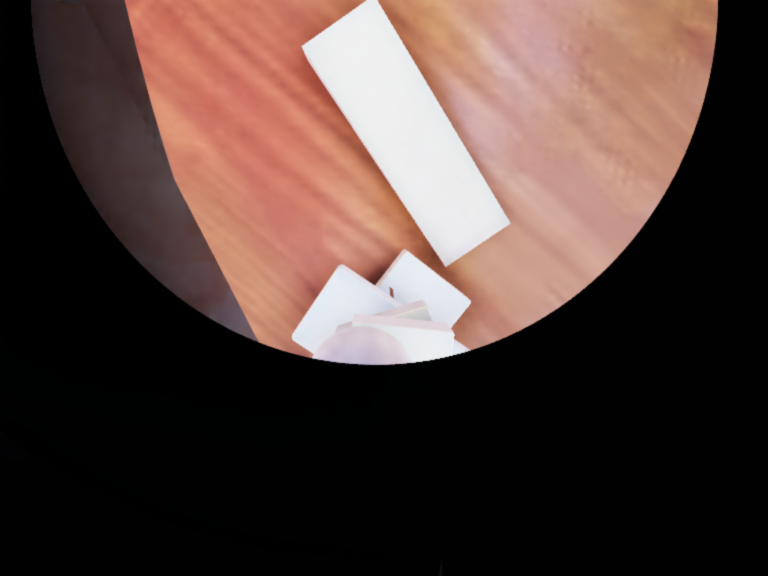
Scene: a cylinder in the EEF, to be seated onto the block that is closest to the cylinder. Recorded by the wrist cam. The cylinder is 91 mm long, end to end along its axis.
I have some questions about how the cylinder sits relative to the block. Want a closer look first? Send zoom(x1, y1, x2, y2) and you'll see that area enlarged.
zoom(170, 200, 510, 540)
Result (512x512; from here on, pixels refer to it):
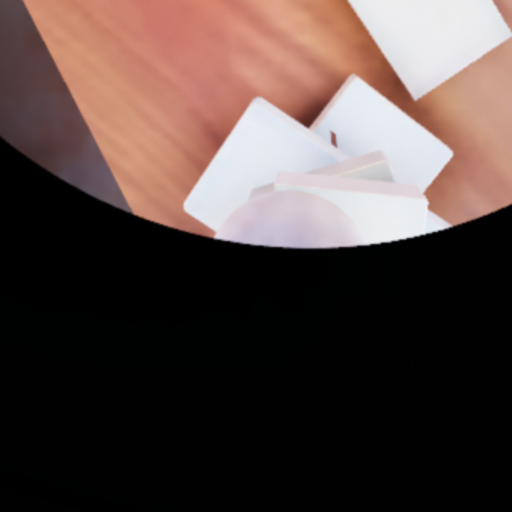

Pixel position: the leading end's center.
(288, 270)

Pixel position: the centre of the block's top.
(343, 268)

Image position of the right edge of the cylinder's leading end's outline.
(369, 267)

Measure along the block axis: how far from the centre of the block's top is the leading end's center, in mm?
2.9 mm

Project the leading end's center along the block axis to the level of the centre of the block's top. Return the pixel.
(288, 266)

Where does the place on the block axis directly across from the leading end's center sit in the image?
(343, 272)

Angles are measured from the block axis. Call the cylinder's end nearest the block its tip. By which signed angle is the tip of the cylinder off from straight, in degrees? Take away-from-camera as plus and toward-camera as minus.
+5°

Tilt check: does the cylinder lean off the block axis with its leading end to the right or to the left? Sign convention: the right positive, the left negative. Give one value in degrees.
-1

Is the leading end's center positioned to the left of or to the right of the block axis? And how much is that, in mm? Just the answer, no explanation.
10.2 mm left

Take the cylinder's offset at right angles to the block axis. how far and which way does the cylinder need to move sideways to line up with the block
10.2 mm right

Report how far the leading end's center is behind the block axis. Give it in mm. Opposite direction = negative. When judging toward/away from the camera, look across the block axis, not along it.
-0.7
